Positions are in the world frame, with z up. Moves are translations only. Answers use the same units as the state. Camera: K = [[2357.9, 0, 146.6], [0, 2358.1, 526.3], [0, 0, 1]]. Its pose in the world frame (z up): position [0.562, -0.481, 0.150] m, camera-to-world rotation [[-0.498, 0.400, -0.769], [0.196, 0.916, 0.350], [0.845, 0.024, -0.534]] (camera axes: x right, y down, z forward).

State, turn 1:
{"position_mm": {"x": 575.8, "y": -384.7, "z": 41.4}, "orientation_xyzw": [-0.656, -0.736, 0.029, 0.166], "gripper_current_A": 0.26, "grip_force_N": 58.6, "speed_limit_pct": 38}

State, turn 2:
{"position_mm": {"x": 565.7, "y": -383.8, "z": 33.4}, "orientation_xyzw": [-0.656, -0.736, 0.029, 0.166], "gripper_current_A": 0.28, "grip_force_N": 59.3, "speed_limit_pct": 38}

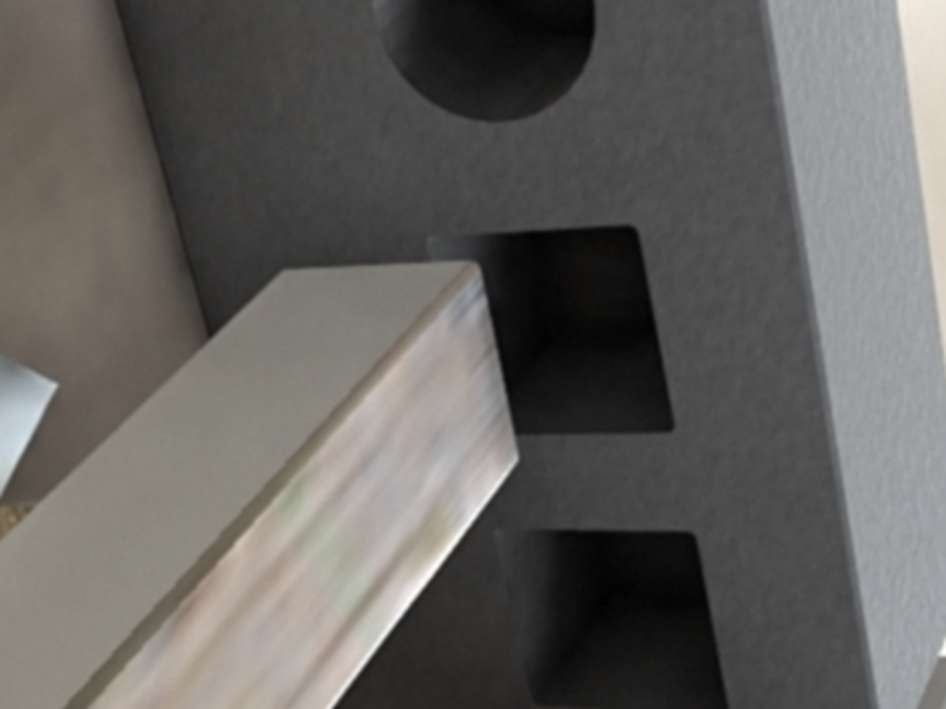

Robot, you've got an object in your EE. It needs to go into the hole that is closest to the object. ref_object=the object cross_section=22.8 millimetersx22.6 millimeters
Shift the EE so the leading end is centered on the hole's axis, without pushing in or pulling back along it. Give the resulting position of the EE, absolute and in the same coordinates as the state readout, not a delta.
{"x": 564.6, "y": -373.8, "z": 37.8}

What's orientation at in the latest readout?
[-0.656, -0.736, 0.029, 0.166]

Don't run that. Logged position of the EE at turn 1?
{"x": 575.8, "y": -384.7, "z": 41.4}
